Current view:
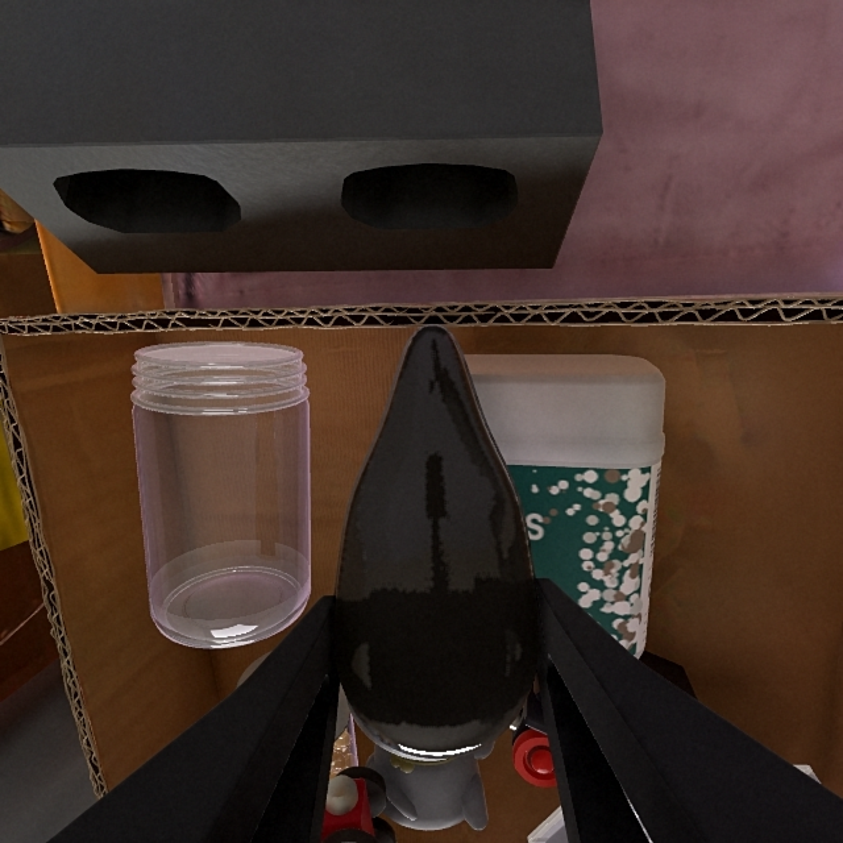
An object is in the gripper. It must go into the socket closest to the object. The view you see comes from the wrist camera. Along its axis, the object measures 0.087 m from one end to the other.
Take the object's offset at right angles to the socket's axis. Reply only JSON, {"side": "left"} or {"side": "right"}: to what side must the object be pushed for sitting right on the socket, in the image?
{"side": "left"}

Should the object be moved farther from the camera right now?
Yes

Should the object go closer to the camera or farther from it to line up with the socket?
Farther

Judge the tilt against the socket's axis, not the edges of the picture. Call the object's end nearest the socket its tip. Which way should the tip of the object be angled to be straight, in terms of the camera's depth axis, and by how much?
Away from the camera, 11.5°

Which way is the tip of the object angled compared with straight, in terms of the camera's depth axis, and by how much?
Toward the camera, 11.5°
